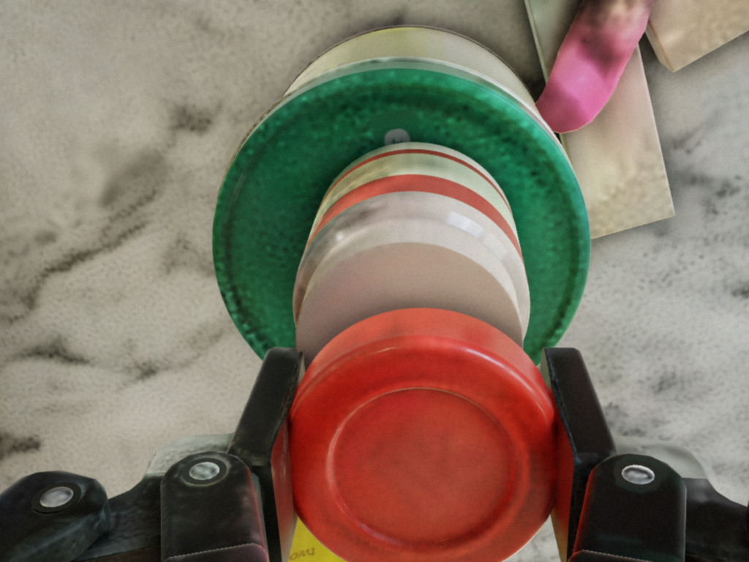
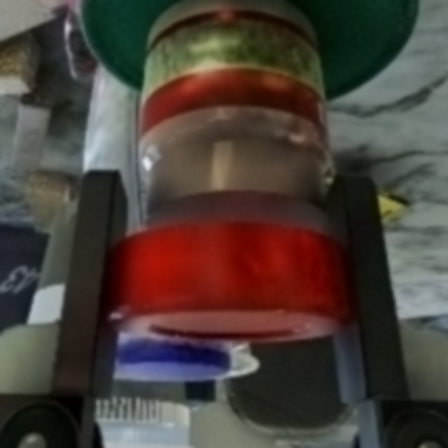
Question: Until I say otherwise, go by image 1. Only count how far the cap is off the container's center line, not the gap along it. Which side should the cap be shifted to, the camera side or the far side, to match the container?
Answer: The camera side, 10.2 mm.
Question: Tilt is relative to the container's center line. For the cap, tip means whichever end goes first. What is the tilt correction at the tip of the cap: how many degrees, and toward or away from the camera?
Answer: 4° toward the camera
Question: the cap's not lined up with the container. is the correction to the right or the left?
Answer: to the left
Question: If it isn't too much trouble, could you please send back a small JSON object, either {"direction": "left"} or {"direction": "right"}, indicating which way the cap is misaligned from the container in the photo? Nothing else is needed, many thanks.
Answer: {"direction": "right"}
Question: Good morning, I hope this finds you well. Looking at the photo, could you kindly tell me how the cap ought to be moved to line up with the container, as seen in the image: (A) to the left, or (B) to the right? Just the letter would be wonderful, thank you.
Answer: A
